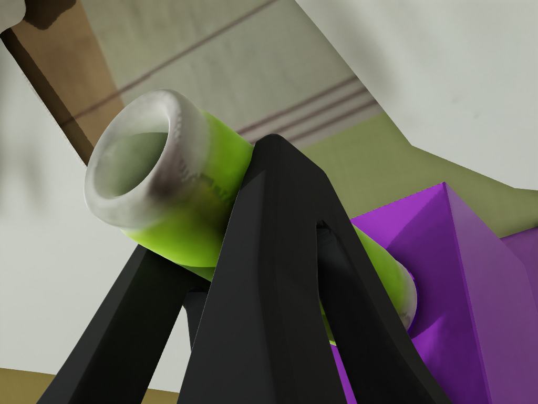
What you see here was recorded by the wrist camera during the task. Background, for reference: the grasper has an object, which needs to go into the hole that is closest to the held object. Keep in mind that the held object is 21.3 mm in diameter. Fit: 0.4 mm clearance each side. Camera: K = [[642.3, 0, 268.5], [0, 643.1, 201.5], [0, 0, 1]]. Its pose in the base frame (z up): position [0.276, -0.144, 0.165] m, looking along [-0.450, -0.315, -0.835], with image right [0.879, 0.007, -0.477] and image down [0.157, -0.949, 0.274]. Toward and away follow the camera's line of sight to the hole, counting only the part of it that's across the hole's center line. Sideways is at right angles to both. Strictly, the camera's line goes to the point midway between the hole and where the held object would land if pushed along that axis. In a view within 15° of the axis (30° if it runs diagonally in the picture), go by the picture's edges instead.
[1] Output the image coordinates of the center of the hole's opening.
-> (370, 307)
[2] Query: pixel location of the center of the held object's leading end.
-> (372, 306)
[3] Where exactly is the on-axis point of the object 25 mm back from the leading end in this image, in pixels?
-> (301, 260)
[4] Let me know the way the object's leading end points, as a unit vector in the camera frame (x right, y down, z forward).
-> [0.61, 0.43, 0.66]
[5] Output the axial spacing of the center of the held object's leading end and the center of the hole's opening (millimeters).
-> 3
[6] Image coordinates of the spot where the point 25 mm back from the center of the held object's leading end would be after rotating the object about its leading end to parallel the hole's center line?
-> (301, 261)
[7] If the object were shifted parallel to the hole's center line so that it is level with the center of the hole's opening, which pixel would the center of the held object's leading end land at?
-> (380, 311)
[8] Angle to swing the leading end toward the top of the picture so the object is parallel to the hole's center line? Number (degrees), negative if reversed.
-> 0
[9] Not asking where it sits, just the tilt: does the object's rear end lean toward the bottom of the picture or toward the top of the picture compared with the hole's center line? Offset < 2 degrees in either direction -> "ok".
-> ok
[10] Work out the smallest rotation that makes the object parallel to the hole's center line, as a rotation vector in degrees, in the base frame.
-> [0, 0, 0]
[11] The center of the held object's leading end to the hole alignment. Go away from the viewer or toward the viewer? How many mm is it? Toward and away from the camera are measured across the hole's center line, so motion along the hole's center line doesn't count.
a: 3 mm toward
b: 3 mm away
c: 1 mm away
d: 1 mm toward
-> b
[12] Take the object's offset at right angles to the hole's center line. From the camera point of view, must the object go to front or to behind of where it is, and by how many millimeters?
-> To behind, 3 mm
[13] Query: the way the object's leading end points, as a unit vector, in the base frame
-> [0.31, -0.62, -0.73]
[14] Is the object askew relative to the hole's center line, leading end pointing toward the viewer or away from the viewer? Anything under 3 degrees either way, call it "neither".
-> neither
